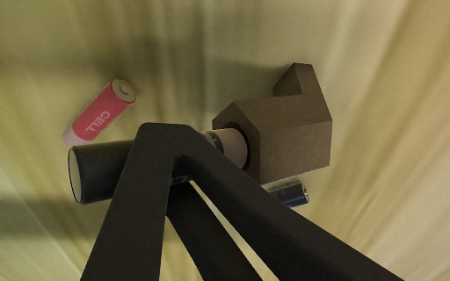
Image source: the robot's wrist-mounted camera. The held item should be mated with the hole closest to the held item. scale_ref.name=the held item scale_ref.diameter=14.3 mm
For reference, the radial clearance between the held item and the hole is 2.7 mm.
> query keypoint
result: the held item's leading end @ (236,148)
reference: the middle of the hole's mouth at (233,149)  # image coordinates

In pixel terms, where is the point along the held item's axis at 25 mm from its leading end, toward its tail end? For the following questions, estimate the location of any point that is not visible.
(170,159)
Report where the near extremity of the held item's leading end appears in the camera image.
(250,146)
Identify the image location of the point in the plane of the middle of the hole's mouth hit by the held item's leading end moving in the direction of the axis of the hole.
(239,148)
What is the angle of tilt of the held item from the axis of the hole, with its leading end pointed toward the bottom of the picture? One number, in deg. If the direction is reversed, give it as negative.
1
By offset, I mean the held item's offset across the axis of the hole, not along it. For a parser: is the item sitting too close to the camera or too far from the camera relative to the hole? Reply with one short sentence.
It is too close to the camera.
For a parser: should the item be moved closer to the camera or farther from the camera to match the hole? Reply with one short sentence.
It should be moved farther from the camera.
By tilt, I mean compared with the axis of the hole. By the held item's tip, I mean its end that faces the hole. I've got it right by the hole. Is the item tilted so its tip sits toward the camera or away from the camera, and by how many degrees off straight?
Tip away from the camera, 6°
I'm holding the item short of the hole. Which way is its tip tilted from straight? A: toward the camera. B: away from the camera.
B
